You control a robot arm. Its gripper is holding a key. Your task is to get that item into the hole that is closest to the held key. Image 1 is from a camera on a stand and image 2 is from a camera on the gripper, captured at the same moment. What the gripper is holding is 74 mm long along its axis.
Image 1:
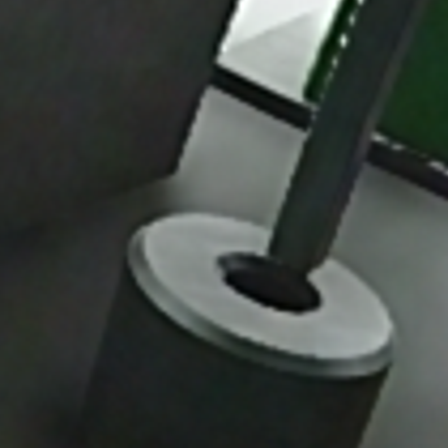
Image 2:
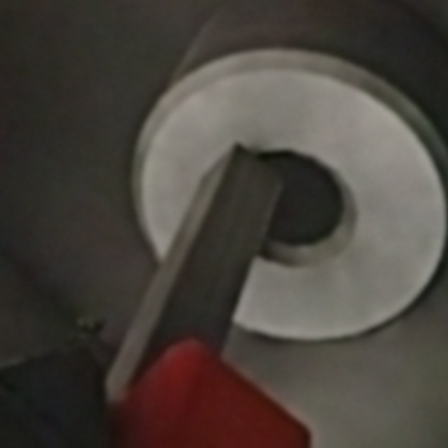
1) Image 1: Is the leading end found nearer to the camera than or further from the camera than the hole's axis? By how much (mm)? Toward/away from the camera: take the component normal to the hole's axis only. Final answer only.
further, 7 mm

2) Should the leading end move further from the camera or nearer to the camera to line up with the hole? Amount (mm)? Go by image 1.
nearer, 7 mm

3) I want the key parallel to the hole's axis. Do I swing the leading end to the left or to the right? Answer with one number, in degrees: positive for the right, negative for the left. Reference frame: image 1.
-1
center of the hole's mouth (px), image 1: [268, 282]
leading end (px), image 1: [294, 260]
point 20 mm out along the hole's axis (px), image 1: [313, 164]
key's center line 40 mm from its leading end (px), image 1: [384, 23]
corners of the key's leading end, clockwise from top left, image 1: [262, 255], [282, 243], [325, 265], [307, 279]
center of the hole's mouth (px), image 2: [290, 209]
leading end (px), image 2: [243, 176]
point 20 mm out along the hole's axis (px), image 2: [261, 298]
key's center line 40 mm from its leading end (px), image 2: [158, 380]
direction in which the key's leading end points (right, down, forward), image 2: [0.24, -0.35, 0.91]
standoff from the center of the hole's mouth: 2 mm
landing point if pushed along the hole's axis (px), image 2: [245, 169]
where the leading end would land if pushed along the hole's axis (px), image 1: [290, 270]

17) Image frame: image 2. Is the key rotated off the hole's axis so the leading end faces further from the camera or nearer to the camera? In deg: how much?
nearer, 1°
